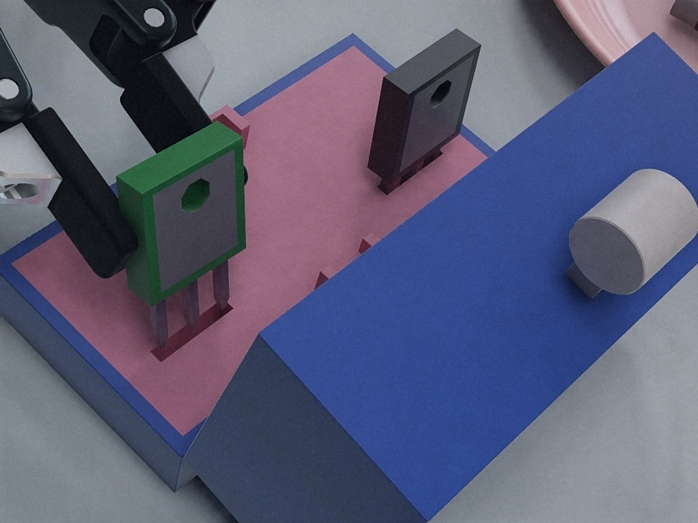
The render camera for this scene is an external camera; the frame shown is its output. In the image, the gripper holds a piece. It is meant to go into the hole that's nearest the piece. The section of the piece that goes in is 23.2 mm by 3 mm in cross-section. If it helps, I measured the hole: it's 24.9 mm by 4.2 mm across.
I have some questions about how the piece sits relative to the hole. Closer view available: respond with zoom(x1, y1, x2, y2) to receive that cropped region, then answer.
zoom(20, 80, 340, 400)
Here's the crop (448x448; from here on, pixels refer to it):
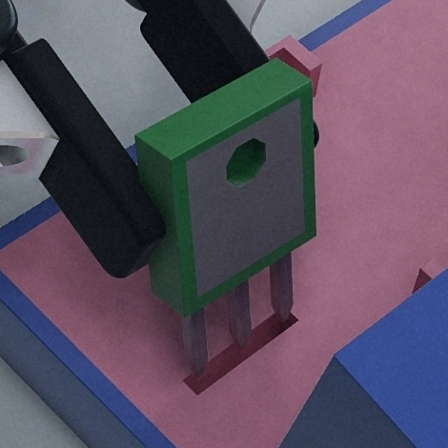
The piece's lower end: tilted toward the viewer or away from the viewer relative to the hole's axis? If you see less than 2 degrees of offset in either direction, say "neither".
Toward
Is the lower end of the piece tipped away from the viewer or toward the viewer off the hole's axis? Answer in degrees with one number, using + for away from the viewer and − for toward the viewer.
-12
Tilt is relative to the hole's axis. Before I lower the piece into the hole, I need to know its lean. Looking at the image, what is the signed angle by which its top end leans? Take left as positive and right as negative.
10°
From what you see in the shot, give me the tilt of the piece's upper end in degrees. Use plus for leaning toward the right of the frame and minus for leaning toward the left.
-10°
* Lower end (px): (241, 347)
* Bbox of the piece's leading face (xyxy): [191, 315, 289, 380]
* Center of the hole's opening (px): (241, 350)
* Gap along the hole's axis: 1.4 mm
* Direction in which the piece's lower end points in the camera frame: [-0.03, 0.74, 0.67]
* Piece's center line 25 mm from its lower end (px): (234, 242)
